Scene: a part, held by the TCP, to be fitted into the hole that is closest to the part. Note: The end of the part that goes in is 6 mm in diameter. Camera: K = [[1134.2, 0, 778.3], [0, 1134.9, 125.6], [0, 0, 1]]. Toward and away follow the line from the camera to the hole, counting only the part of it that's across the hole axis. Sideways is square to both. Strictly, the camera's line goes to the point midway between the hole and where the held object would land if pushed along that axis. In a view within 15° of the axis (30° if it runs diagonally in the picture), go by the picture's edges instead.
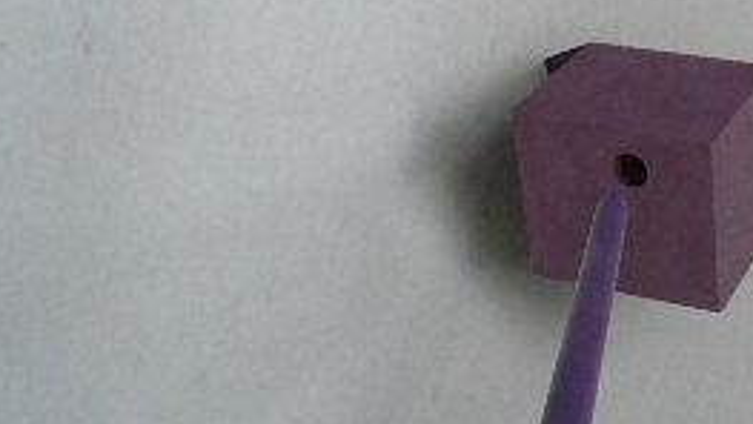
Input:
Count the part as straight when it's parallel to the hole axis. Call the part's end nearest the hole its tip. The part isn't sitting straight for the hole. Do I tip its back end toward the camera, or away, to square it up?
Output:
Away

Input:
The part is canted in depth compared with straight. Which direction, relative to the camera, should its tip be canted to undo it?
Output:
Toward the camera

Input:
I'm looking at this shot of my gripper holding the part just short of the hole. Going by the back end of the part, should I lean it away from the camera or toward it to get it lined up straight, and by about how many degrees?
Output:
Away from the camera, 25.0°

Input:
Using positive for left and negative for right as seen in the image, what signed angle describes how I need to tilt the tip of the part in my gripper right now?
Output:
-8.7°

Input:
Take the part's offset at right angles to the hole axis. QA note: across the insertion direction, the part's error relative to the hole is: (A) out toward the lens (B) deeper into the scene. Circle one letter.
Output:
A

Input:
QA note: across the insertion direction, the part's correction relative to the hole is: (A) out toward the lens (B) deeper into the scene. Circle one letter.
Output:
B
